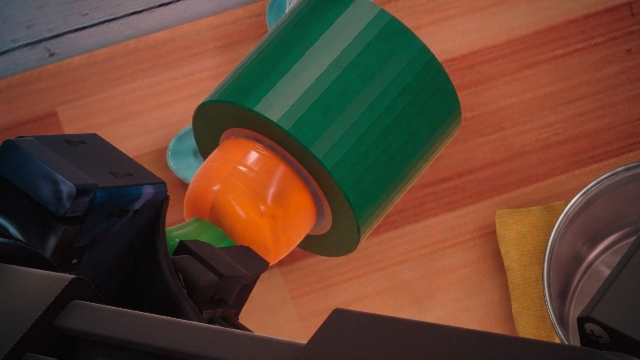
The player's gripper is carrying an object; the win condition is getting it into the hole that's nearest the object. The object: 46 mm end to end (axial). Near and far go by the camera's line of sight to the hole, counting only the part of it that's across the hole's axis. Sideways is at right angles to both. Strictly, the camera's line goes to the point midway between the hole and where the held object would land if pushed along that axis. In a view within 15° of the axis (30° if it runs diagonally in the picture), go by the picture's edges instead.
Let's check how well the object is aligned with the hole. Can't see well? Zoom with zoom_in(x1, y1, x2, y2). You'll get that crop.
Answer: zoom_in(180, 90, 410, 320)
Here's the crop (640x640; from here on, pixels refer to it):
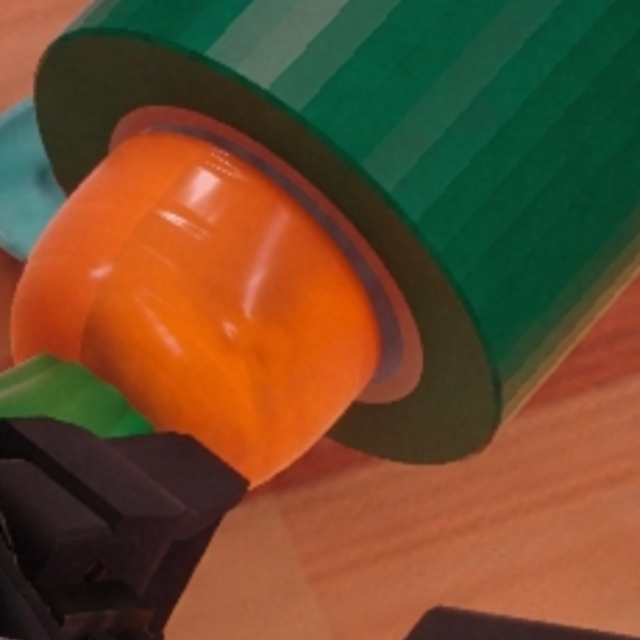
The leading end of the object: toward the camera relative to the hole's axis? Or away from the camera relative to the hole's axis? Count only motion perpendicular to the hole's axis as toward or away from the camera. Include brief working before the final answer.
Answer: Leading end at (243, 257), hole at (260, 254)
Gap along the axis ≈ 3.1 mm
Pushed straight in, it lands at (261, 237)
Its miss has a component of 12.6 px toward the camera
Scale that way ≈ 3.85 px/mm
Offset = 12.6 / 3.85 = 3.3 mm
=> Toward
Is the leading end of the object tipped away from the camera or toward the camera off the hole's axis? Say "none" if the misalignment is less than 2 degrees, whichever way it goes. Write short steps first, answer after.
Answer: If it were straight, the object would be seen about 66° from end-on
It's seen about 63° from end-on
Its back end leans 66 - 63 = 3° toward the camera, so its leading end points away from the camera
=> Away
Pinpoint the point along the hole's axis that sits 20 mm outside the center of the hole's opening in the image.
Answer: (144, 381)
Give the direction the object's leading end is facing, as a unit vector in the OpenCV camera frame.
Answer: [0.59, -0.66, 0.46]
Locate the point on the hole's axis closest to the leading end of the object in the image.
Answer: (243, 273)
